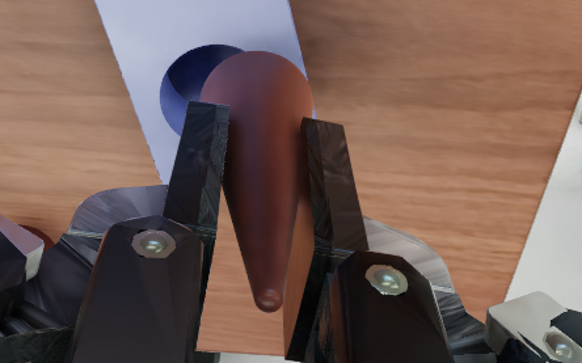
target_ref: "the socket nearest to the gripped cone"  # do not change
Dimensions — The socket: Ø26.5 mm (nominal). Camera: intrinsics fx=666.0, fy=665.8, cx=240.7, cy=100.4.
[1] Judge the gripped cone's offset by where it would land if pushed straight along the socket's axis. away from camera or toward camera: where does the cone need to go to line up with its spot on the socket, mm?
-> away from camera, 1 mm
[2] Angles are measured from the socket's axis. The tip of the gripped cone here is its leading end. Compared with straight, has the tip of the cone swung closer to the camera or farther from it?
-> farther
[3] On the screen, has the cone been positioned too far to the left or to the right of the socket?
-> It has been positioned too far to the right.
